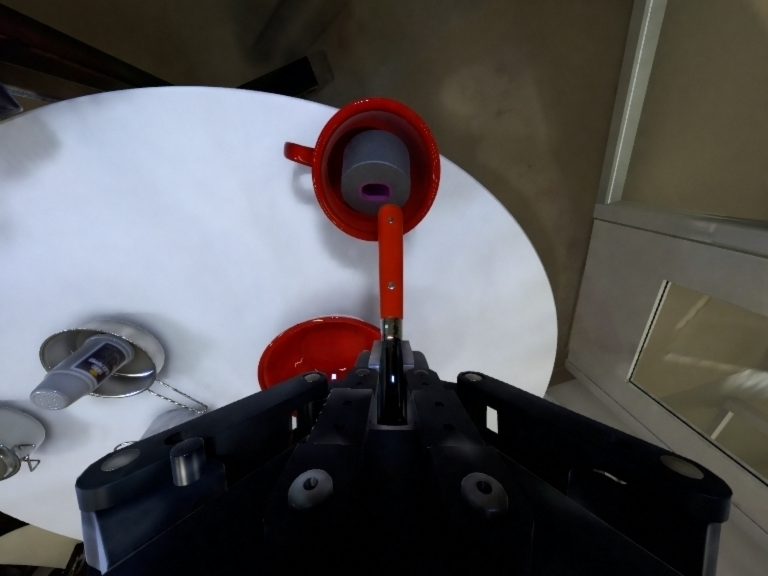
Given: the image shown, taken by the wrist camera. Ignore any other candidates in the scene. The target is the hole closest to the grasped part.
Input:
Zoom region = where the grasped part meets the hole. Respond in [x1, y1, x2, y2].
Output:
[320, 170, 440, 290]
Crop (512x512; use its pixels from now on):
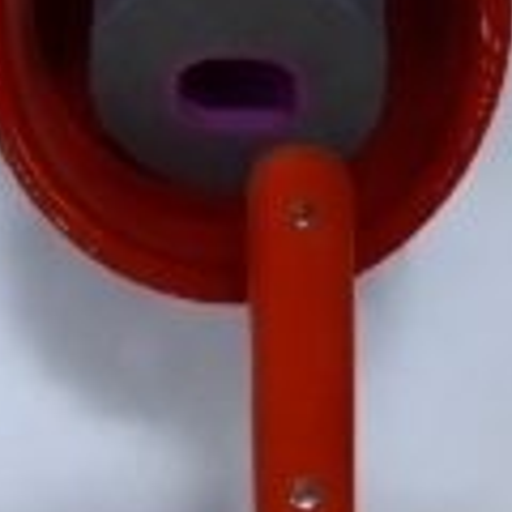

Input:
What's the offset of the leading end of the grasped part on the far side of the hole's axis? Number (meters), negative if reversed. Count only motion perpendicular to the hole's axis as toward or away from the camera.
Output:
0.0016

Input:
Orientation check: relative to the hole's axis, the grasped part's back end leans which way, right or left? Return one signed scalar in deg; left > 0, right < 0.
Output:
-1

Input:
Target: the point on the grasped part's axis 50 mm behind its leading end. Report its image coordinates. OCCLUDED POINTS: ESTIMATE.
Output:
(302, 404)

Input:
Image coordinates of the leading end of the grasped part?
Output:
(299, 154)

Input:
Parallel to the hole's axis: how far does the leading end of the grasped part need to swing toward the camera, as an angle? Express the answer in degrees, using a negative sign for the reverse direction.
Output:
0

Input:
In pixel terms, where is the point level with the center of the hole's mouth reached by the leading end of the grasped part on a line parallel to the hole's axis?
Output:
(299, 103)

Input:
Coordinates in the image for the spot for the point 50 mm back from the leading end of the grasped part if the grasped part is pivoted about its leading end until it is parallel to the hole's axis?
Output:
(298, 405)

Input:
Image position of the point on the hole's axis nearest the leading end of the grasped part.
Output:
(235, 146)

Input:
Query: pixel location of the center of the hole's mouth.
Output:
(237, 95)

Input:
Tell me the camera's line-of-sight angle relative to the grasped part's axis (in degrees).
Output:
47 deg

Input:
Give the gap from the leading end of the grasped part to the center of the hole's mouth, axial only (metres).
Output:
0.0119 m

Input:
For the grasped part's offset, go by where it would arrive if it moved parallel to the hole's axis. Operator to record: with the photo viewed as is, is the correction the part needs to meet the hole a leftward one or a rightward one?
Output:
Leftward

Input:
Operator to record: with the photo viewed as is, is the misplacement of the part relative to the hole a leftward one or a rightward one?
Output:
Rightward
